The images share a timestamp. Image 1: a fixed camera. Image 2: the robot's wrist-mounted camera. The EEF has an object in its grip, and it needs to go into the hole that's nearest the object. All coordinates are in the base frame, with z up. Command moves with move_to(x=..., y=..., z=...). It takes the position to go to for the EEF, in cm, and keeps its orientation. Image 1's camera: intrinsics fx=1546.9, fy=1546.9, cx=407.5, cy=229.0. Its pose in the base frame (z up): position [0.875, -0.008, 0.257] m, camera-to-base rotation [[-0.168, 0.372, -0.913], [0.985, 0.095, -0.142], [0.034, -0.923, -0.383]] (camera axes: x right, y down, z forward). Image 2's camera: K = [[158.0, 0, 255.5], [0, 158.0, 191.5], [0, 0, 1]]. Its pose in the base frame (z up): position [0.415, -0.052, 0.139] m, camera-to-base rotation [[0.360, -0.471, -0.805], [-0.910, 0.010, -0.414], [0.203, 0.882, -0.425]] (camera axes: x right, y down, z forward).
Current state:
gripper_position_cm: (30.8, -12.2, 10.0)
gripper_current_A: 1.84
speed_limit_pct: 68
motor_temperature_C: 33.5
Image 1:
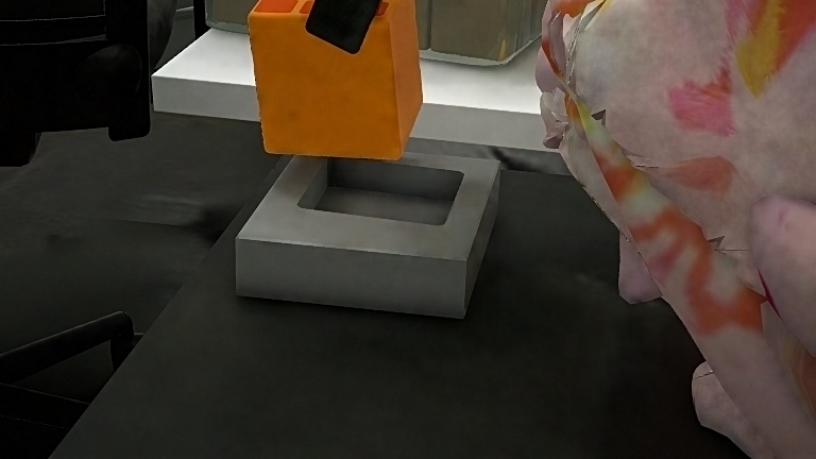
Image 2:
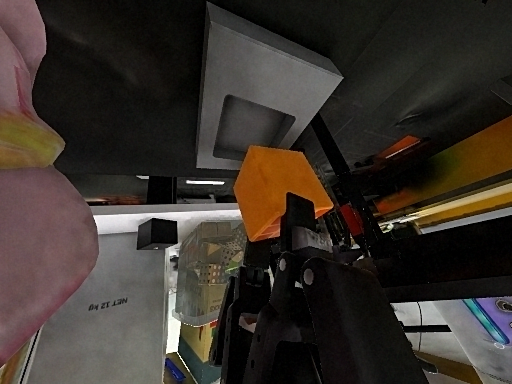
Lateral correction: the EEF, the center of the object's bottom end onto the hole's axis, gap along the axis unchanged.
move_to(x=33.0, y=-10.3, z=10.0)
